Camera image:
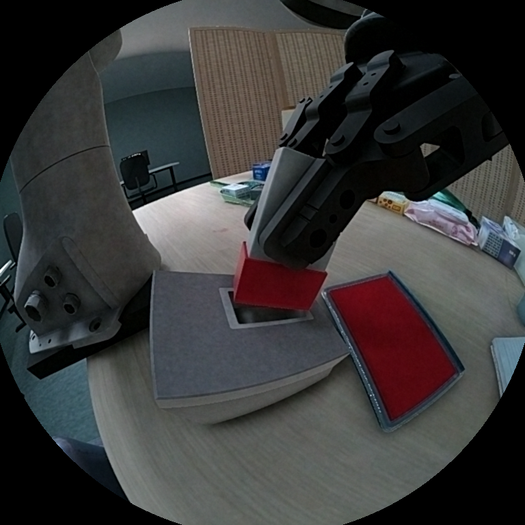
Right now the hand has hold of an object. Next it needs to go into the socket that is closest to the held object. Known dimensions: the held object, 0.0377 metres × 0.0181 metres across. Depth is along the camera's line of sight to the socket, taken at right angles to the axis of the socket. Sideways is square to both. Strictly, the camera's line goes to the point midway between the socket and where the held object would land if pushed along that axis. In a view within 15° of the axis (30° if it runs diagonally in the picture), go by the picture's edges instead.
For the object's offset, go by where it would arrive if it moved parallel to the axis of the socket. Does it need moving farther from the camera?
No.
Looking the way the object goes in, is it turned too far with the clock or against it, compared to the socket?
With it
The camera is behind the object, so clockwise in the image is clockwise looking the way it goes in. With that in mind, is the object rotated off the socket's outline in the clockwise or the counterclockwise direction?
It's rotated off in the clockwise direction.
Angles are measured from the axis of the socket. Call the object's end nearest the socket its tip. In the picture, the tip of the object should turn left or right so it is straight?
left
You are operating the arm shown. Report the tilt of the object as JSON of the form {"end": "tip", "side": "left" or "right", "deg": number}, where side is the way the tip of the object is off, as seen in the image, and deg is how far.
{"end": "tip", "side": "right", "deg": 7}
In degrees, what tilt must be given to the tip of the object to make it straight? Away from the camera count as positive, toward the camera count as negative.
+4°
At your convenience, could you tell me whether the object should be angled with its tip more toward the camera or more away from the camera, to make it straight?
Away
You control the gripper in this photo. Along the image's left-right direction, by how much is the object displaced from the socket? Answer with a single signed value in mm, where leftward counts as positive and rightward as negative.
+2 mm
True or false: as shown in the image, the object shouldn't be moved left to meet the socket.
True
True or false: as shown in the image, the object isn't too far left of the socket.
False
